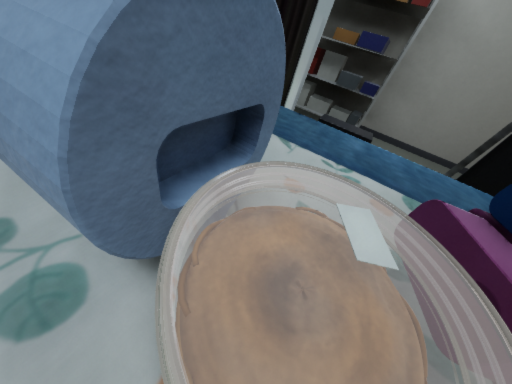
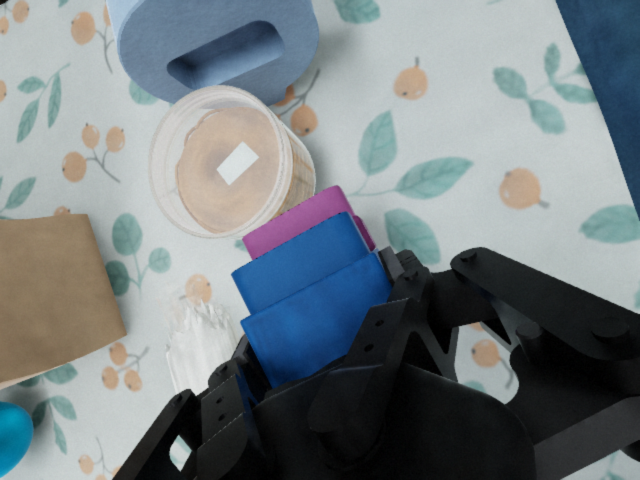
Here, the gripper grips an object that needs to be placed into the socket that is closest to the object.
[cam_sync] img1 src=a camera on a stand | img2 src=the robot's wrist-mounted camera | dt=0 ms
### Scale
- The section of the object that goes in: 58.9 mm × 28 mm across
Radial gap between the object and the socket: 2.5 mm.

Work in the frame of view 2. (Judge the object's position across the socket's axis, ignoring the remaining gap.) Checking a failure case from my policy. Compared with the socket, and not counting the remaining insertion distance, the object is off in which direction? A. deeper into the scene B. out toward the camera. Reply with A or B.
A
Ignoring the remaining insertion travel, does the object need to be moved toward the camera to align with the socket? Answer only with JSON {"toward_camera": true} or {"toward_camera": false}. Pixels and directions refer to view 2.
{"toward_camera": true}
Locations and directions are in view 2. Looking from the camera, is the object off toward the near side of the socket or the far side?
Far side
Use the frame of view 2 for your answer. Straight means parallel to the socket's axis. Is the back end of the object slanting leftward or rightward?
It slants rightward.
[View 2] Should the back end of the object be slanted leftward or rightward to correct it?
It should be slanted leftward.
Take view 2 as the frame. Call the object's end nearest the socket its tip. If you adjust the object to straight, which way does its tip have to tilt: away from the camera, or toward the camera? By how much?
Toward the camera, 2 degrees
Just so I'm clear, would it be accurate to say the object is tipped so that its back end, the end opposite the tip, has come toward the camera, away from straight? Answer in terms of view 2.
Yes
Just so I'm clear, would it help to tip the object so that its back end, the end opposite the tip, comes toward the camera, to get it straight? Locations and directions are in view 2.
No
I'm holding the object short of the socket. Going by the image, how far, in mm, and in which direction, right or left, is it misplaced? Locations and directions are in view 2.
13 mm, right
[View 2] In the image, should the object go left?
Yes
